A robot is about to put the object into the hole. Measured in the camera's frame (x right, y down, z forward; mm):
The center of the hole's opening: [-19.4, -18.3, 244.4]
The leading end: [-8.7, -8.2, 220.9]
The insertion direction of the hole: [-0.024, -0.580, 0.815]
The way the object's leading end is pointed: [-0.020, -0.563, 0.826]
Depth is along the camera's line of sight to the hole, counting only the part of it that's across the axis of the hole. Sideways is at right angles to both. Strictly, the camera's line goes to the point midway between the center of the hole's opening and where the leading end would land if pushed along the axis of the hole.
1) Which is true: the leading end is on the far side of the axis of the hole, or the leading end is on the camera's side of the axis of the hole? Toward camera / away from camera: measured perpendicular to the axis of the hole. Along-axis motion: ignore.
camera's side

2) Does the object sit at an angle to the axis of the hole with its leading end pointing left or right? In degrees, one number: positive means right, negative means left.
0

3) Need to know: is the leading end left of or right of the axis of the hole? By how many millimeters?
right, 10 mm

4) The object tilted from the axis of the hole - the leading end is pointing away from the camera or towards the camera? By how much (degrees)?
away, 1 degree
